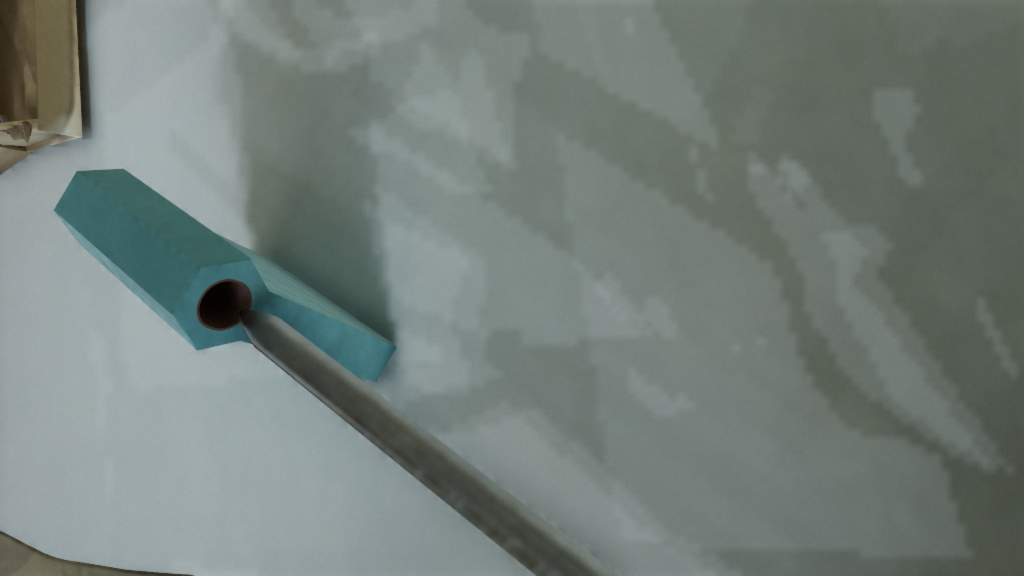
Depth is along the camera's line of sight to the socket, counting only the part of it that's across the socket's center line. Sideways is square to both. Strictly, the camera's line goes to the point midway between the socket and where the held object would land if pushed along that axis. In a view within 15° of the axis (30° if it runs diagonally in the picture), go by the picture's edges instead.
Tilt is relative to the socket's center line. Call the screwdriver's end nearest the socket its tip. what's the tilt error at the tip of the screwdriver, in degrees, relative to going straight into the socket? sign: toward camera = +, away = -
+4°
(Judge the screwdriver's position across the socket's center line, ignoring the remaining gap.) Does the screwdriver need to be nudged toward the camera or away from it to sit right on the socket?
Toward it
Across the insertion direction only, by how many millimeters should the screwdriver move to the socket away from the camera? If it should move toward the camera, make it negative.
-3.5 mm
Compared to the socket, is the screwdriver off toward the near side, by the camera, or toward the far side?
Toward the far side, 3.5 mm.
